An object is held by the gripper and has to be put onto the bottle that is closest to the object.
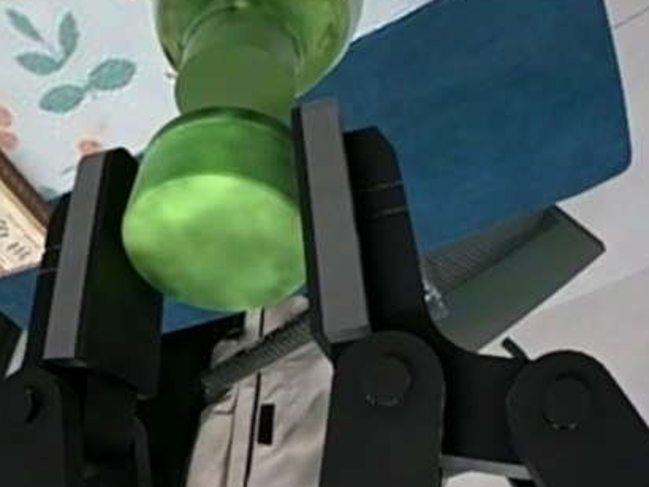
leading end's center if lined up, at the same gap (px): x=218, y=182
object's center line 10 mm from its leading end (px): x=223, y=221
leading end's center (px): x=229, y=181
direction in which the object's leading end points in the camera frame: [0.11, -0.60, 0.80]
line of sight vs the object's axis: 40°
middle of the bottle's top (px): x=234, y=98
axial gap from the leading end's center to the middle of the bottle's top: 26 mm
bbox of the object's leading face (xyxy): [141, 105, 319, 243]
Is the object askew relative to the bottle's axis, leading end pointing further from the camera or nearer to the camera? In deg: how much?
1° further
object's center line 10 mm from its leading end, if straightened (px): x=222, y=222
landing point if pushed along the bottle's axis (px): x=243, y=96
